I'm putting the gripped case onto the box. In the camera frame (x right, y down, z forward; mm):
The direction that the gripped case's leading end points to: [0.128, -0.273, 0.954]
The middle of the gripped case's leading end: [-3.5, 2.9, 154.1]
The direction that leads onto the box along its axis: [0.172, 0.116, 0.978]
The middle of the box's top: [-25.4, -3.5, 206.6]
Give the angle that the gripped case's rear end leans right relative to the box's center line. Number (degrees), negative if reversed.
2

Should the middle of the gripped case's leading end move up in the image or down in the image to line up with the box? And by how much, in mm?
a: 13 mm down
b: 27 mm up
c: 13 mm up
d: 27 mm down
c

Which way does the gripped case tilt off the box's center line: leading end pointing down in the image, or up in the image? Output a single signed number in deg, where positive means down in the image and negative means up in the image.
-23

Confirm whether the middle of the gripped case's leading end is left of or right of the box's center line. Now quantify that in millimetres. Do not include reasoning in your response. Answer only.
right, 30 mm
